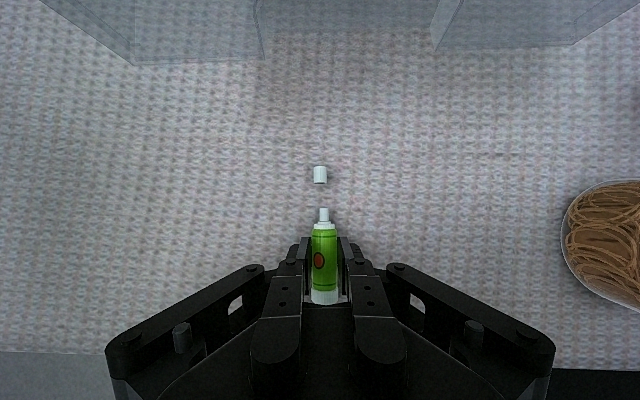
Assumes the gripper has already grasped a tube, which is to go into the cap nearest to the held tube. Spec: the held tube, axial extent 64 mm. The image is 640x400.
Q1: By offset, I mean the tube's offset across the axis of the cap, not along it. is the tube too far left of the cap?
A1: no
